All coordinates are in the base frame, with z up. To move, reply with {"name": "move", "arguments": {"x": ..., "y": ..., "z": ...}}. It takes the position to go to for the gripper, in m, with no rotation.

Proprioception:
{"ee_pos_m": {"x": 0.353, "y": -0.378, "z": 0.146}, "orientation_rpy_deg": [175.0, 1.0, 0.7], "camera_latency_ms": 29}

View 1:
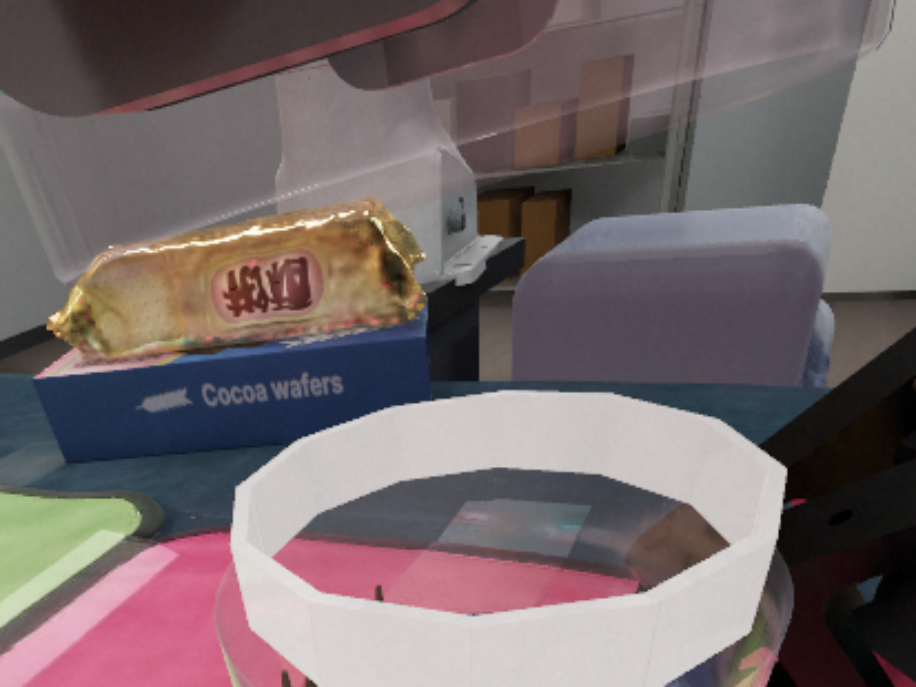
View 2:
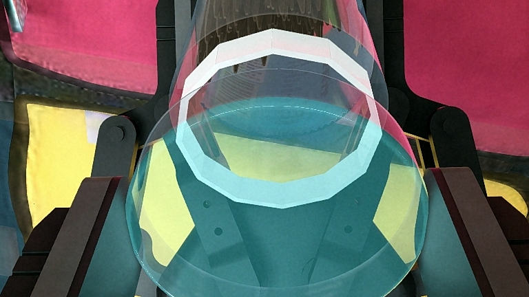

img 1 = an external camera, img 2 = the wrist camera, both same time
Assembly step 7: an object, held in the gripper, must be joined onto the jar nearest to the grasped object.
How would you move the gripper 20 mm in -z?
{"name": "move", "arguments": {"x": 0.353, "y": -0.378, "z": 0.126}}
